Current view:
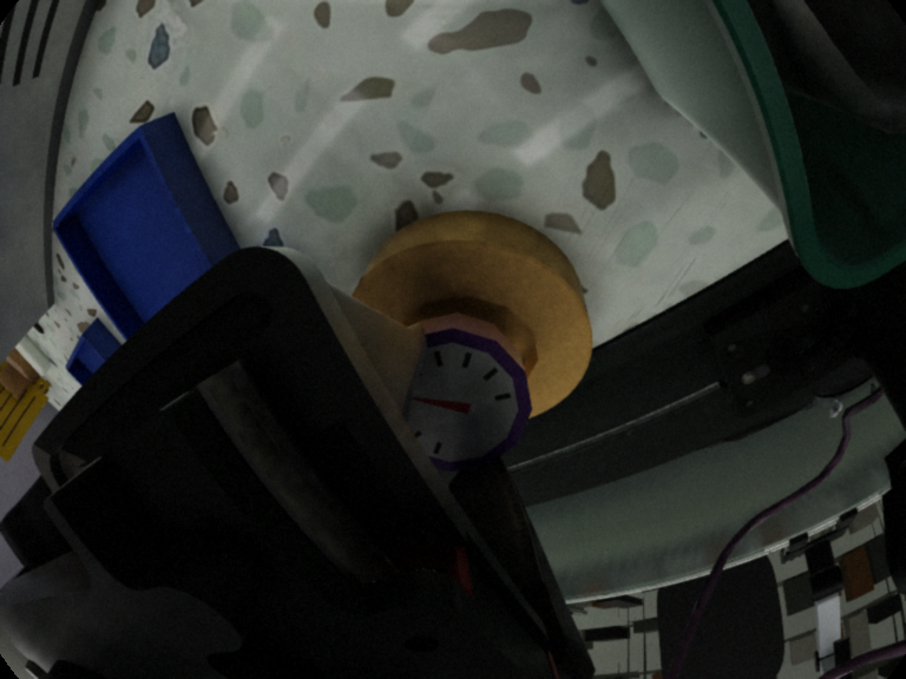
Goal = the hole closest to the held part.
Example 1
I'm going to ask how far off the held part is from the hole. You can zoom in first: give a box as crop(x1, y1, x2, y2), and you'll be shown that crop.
crop(300, 230, 600, 530)
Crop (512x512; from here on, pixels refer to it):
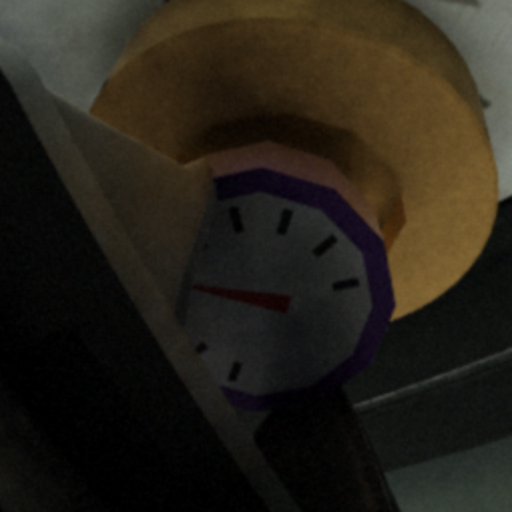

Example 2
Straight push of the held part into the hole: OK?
No. Swing the held part's rear end 26° further from the camera, pivoting on its leading end. Move the held part 2.3 mm to the right. Then slide it straight in.
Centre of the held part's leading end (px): (264, 257)
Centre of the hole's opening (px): (282, 212)
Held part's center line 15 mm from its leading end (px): (260, 289)
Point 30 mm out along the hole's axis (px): (265, 326)
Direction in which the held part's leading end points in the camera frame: [0.06, -0.28, 0.96]
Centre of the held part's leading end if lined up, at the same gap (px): (276, 258)
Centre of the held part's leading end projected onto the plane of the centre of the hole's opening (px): (272, 212)
